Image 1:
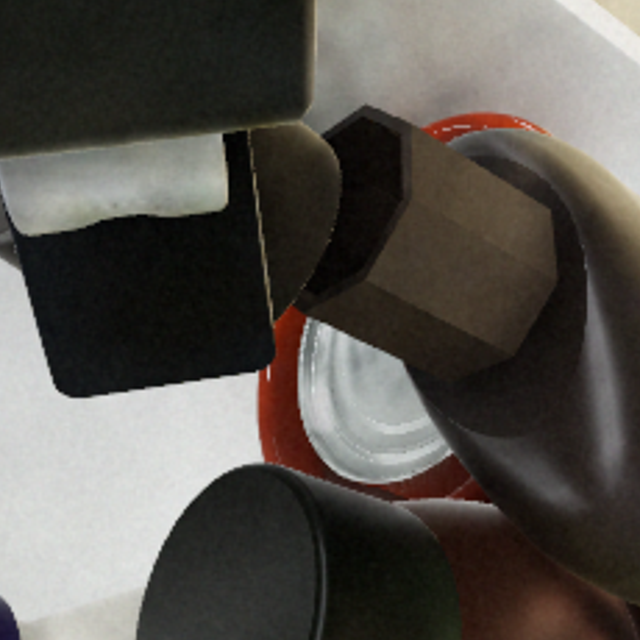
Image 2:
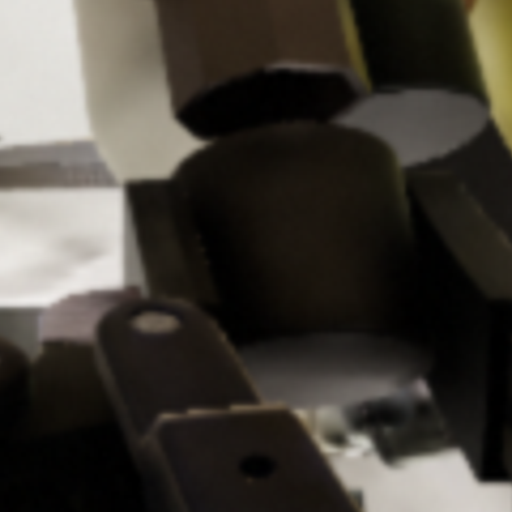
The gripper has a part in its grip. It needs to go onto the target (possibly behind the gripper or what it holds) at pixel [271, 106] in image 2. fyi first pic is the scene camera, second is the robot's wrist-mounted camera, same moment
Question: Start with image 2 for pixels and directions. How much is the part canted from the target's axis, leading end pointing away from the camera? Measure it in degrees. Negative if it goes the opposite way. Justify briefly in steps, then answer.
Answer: Leading end at (281, 177)
20 mm back along its center line: (302, 323)
If it were straight, that would be at (311, 328)
The difference has a component of 4.6 px closer to the camera
At about 1.96 px/mm, that's 4.6 / 1.96 = 2.3 mm
Its back end leans asin(2.3 / 20) = 7° that way, so its leading end points farther from the camera
Answer: +7

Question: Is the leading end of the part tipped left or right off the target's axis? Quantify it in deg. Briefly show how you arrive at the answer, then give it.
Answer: Leading end at (281, 177)
20 mm back along its center line: (302, 323)
If it were straight, that would be at (311, 328)
The difference has a component of 7.8 px left
At about 8.23 px/mm, that's 7.8 / 8.23 = 0.9 mm
Its back end leans asin(0.9 / 20) = 3° that way, so its leading end points right
Answer: right, 3 degrees

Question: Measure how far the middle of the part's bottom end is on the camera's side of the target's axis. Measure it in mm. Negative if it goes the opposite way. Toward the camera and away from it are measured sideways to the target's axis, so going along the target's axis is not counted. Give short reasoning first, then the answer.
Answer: Image 2: leading end at (281, 177), target at (271, 106)
Image 1: leading end at (241, 249), target at (334, 205)
Let g be the gap along the axis, d the offset away from image 2's camera, and s the offset to the right in image 2
s ≈ -0.5 mm
In image 2 it looks 9.3 mm out along the axis: 0.92 g + 0.39 d = 9.3
In image 1 it looks 9.1 mm across the axis (down is positive): 0.97 d + 0.26 s = 9.1
Solving: g = 6.1 mm, d = 9.5 mm
Answer: -9.5

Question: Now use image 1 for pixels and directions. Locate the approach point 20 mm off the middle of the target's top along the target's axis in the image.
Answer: (189, 127)

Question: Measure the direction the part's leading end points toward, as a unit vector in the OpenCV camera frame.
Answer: [0.72, 0.49, 0.50]

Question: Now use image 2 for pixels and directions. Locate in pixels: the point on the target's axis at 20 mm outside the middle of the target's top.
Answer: (302, 258)

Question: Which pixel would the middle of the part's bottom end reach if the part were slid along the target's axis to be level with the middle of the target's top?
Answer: (273, 135)

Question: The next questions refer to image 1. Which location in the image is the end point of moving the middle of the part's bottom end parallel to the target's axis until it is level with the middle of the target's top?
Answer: (283, 269)

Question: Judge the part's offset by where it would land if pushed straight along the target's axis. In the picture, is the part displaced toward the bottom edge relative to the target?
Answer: Yes

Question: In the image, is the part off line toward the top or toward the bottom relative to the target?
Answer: Toward the bottom
